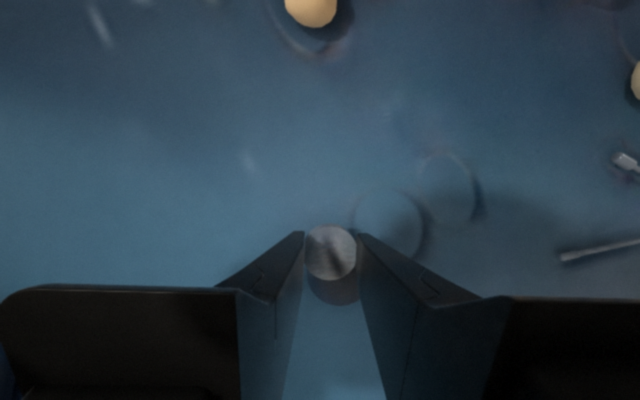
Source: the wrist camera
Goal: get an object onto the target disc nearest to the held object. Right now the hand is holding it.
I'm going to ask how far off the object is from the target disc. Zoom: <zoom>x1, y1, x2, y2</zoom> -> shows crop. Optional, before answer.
<zoom>160, 90, 420, 350</zoom>
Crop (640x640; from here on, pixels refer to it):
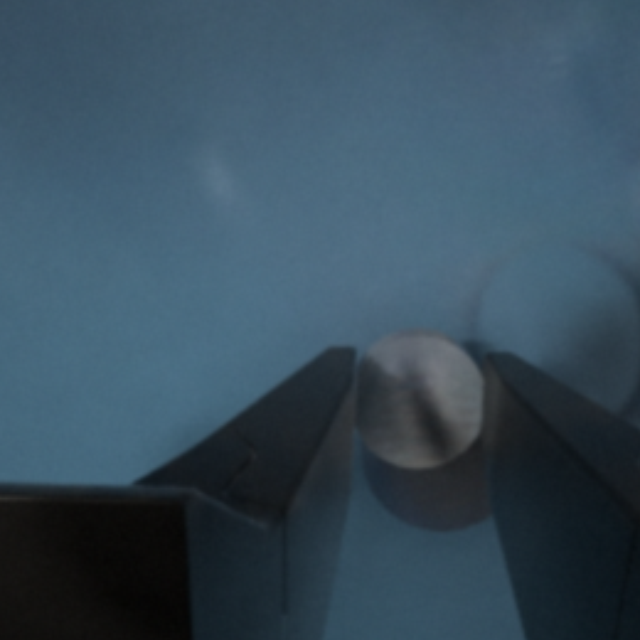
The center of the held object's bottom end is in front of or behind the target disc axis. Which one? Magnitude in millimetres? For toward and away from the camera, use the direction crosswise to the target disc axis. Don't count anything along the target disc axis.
17 mm in front
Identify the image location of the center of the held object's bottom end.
(416, 391)
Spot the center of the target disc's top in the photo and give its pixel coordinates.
(444, 452)
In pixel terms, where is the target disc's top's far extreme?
(464, 529)
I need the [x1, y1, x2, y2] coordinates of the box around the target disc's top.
[361, 372, 525, 531]
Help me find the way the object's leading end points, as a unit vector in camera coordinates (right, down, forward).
[-0.04, -0.12, 0.99]
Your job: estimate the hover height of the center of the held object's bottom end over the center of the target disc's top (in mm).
19
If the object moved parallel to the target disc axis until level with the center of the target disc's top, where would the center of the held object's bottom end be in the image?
(410, 364)
